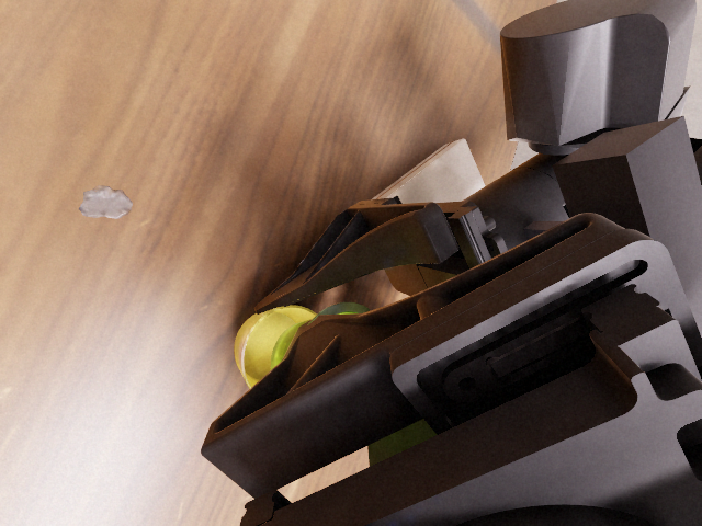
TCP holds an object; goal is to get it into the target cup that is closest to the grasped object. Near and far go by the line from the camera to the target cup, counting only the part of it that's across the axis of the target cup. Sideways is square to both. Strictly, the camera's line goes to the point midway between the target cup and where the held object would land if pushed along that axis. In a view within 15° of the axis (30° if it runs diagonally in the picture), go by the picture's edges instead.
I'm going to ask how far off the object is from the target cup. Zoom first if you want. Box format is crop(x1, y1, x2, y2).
crop(180, 290, 380, 490)
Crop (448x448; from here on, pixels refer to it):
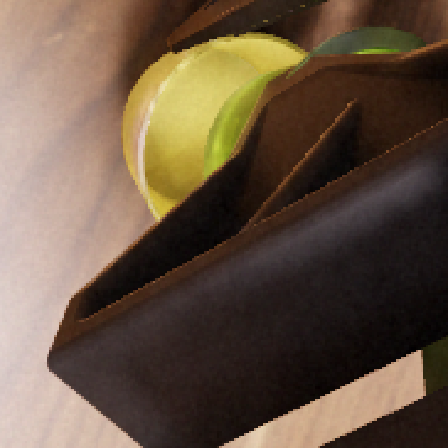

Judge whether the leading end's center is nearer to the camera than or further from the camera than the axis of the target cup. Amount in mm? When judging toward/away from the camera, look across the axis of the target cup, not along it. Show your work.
Leading end at (279, 158), target cup at (246, 143)
Gap along the axis ≈ 12.7 mm
Pushed straight in, it lands at (255, 147)
Its miss has a component of 9.3 px further from the camera
Scale that way ≈ 3.77 px/mm
Offset = 9.3 / 3.77 = 2.5 mm
=> Further, 2.5 mm

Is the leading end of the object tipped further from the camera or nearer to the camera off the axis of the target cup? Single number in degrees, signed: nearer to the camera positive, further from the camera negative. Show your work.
Leading end at (279, 158)
10 mm back along its center line: (305, 161)
If it were straight, that would be at (300, 167)
The difference has a component of 2.6 px further from the camera
At about 3.98 px/mm, that's 2.6 / 3.98 = 0.7 mm
Its back end leans asin(0.7 / 10) = 4° that way, so its leading end points nearer to the camera
=> 4

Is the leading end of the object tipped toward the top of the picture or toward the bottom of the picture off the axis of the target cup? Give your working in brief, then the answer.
Leading end at (279, 158)
10 mm back along its center line: (305, 161)
If it were straight, that would be at (300, 167)
The difference has a component of 7.1 px toward the top of the picture
At about 4.81 px/mm, that's 7.1 / 4.81 = 1.5 mm
Its back end leans asin(1.5 / 10) = 9° that way, so its leading end points toward the bottom of the picture
=> Down

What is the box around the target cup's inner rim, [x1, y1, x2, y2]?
[144, 39, 336, 250]

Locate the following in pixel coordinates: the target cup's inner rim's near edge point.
(155, 104)

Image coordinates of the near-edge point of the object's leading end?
(209, 126)

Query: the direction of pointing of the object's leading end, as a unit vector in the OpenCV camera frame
[-0.65, 0.11, 0.75]

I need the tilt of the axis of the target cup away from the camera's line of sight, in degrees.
27 degrees
